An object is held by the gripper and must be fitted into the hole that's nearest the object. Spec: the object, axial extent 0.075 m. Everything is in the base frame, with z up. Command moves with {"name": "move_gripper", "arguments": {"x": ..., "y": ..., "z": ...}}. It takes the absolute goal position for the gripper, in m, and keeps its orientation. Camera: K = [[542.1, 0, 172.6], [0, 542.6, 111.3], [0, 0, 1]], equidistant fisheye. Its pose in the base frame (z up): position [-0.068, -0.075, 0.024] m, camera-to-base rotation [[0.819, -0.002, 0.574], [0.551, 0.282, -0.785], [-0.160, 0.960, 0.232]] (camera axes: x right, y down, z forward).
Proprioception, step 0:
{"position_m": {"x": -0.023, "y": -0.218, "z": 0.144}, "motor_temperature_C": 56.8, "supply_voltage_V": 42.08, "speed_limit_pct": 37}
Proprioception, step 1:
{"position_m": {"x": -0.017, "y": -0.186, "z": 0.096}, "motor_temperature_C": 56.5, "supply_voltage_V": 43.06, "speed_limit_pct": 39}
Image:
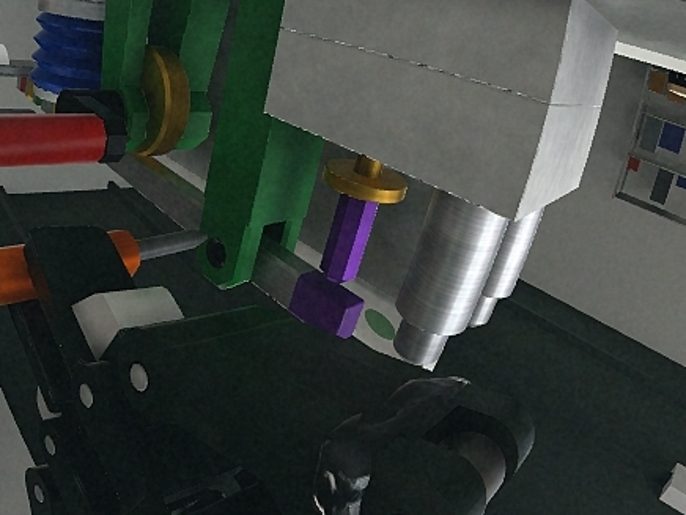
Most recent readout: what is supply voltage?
43.06 V

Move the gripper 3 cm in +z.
{"name": "move_gripper", "arguments": {"x": -0.017, "y": -0.186, "z": 0.126}}

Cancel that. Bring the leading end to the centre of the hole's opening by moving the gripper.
{"name": "move_gripper", "arguments": {"x": -0.011, "y": -0.185, "z": 0.103}}
